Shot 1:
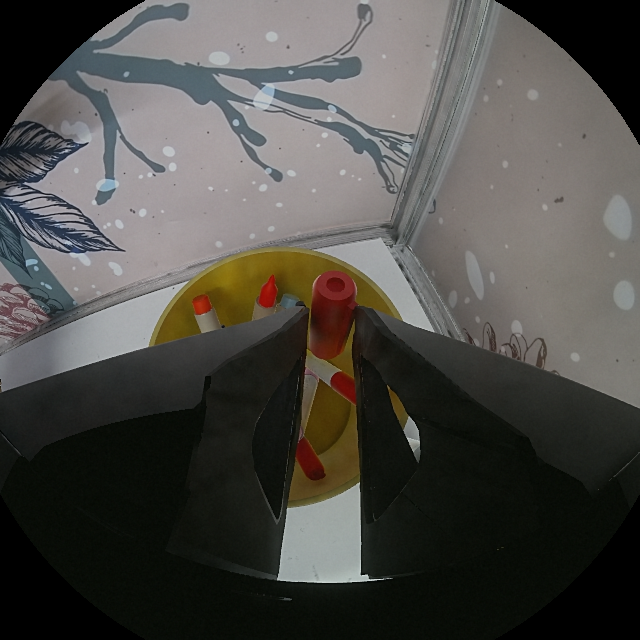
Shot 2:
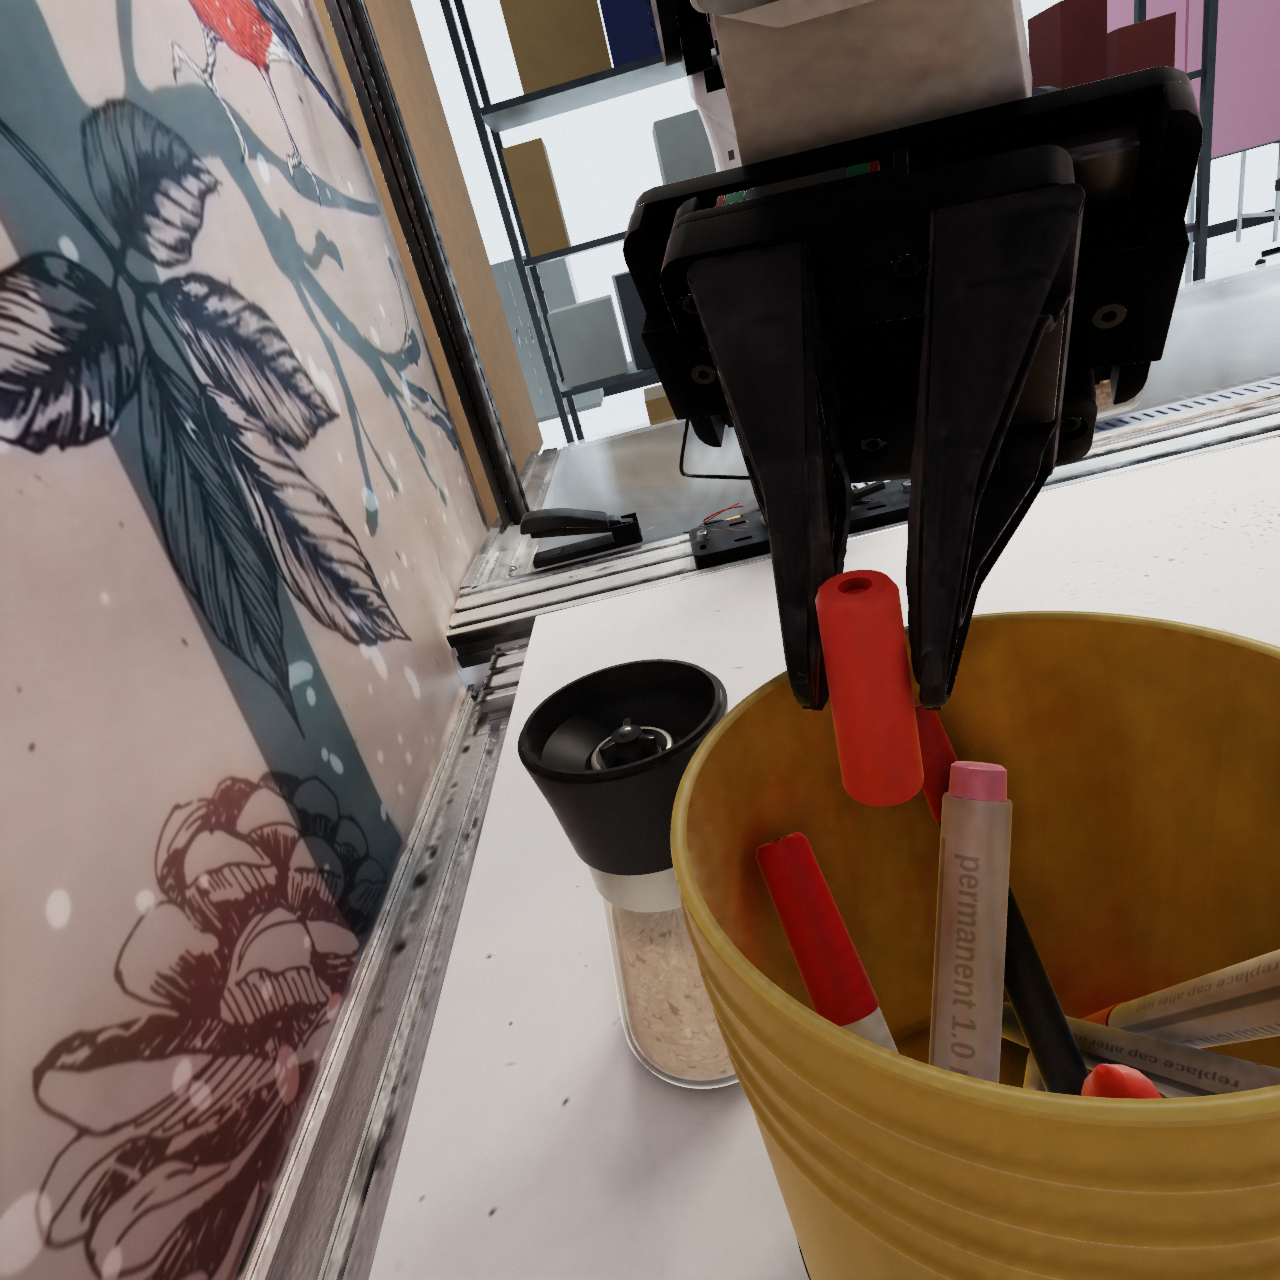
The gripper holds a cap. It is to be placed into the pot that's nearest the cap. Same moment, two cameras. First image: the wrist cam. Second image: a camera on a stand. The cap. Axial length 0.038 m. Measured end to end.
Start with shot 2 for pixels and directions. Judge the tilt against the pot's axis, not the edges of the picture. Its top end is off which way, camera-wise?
Toward the camera.
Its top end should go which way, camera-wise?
Away from the camera.
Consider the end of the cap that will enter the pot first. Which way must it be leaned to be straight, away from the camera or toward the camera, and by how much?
Toward the camera, 3°
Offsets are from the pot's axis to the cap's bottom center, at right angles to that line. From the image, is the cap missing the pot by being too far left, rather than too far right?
Yes
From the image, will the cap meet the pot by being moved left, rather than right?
No
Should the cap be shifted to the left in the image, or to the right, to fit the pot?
It should be shifted to the right.
